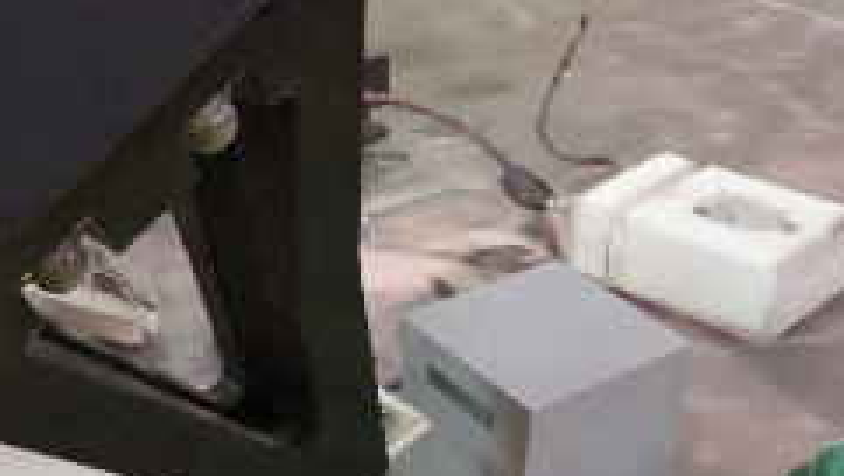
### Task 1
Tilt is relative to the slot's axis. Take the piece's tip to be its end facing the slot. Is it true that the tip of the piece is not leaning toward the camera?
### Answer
No

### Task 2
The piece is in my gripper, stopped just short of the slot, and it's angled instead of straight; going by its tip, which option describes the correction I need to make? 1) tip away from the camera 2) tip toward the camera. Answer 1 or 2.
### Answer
1

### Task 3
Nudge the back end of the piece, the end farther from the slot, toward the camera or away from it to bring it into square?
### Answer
Toward the camera

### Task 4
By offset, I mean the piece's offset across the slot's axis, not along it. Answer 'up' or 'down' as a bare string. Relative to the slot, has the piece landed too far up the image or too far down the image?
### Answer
up

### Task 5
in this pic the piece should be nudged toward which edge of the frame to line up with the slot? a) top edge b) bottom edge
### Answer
b

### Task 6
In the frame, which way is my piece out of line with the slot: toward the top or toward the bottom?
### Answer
top

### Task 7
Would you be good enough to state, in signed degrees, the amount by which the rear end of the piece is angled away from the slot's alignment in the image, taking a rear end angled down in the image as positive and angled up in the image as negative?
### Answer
+16°

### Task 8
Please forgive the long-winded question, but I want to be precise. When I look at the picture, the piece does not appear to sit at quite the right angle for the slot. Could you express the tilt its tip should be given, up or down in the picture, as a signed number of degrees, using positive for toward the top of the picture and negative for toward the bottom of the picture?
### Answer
-16°

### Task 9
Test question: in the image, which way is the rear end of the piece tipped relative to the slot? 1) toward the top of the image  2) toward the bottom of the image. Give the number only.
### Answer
2
